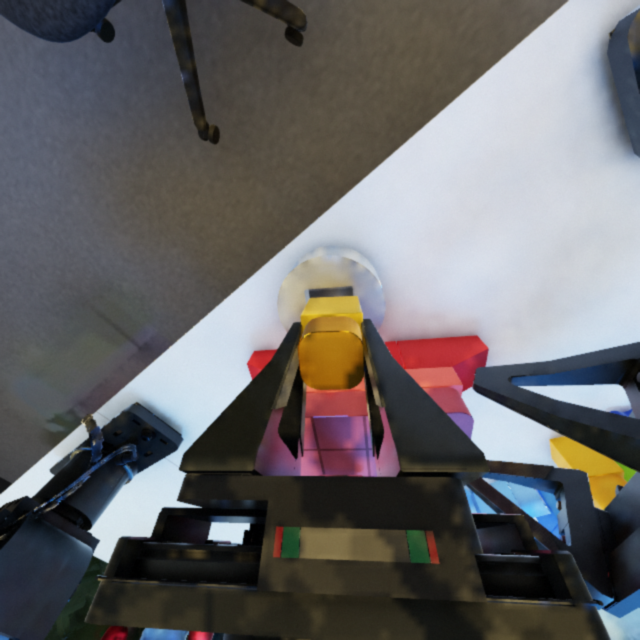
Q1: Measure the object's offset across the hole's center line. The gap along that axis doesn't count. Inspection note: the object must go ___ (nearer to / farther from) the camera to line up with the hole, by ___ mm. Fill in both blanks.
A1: Nearer to, 2 mm
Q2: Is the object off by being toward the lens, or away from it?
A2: Away from the lens, 2 mm.
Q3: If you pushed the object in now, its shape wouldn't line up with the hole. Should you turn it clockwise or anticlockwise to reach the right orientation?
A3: Turn it anticlockwise.
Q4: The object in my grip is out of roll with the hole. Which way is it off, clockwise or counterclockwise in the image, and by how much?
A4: Clockwise, by 2°.
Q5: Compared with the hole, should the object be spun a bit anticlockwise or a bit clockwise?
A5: anticlockwise
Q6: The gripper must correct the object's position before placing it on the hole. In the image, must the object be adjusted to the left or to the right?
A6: To the left
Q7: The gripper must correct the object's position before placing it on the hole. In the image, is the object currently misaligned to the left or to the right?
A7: To the right
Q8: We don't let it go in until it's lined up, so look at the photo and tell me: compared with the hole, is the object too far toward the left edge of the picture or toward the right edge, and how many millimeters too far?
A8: Toward the right edge, 3 mm
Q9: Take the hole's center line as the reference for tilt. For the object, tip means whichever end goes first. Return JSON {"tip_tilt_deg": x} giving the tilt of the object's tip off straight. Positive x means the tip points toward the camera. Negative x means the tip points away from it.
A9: {"tip_tilt_deg": -9}
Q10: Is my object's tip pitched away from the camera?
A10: Yes.
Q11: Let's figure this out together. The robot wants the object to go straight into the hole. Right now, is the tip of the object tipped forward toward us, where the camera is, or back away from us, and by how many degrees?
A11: Back away from us, 9 degrees.
